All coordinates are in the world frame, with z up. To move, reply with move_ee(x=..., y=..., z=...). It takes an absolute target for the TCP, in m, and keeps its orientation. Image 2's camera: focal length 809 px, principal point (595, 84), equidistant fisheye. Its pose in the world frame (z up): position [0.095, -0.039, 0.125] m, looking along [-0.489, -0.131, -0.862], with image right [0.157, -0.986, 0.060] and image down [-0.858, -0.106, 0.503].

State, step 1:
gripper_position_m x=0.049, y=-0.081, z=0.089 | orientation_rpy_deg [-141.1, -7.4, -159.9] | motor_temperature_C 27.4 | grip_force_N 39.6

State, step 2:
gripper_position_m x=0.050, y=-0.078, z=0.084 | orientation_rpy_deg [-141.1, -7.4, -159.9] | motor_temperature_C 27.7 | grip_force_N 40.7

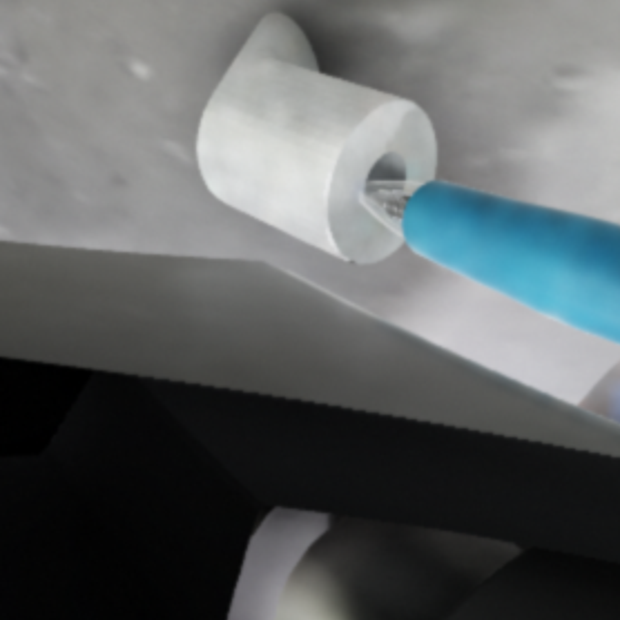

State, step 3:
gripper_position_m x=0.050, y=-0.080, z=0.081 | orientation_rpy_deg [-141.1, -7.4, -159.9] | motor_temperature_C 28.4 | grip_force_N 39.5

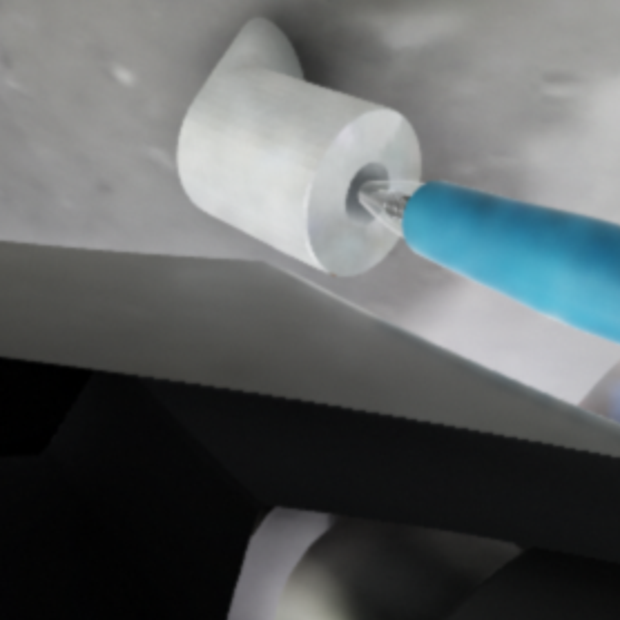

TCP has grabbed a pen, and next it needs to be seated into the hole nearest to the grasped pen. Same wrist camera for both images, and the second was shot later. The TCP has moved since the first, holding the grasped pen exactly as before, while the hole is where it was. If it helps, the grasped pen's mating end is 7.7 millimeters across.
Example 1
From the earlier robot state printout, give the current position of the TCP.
x=0.050, y=-0.080, z=0.081
